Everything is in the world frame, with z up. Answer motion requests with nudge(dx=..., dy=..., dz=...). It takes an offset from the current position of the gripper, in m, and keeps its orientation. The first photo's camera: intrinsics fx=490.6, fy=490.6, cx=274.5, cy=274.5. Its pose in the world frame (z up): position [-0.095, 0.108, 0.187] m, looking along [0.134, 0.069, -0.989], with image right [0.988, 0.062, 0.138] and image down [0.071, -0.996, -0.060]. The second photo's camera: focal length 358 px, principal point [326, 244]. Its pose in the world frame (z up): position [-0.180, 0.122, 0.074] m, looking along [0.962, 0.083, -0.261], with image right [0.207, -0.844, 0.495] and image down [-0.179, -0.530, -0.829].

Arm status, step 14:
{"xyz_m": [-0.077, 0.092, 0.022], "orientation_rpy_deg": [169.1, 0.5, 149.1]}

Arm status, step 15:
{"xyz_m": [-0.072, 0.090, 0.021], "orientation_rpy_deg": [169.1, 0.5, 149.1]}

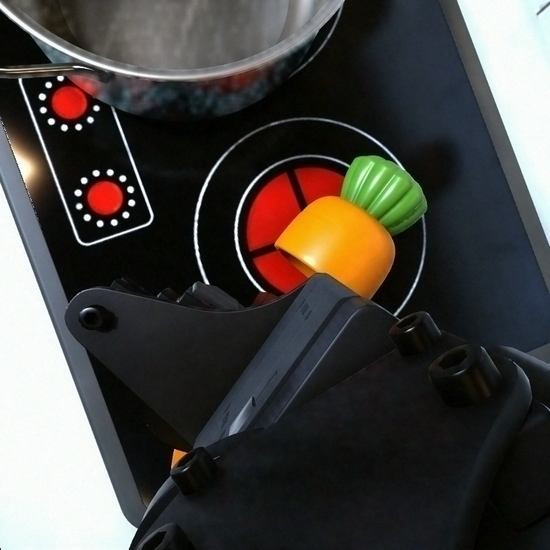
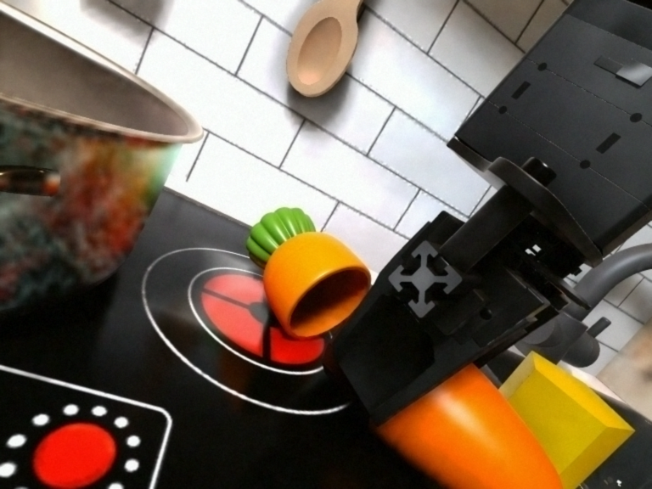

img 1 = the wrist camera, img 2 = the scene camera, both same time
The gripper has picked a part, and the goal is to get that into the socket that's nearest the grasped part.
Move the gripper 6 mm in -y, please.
nudge(dx=0.000, dy=-0.006, dz=0.000)

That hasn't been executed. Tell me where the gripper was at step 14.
[-0.077, 0.092, 0.022]
